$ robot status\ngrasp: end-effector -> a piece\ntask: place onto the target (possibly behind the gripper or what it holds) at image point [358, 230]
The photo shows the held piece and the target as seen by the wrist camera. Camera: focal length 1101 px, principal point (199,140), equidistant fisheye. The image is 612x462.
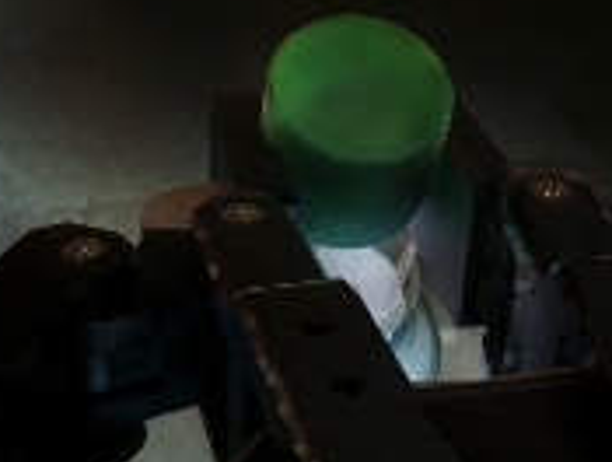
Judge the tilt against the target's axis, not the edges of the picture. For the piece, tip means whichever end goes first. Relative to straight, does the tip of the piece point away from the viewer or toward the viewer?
toward
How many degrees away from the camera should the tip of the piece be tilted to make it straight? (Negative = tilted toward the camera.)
7°
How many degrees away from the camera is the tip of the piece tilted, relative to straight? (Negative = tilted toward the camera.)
-7°
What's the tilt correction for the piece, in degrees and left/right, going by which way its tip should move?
2° right
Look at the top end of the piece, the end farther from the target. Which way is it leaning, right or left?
Right
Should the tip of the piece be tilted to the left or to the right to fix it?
The tip should be tilted to the right.
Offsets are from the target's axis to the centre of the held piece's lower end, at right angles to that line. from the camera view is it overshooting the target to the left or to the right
to the left
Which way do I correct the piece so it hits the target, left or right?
right
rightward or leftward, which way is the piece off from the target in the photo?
leftward
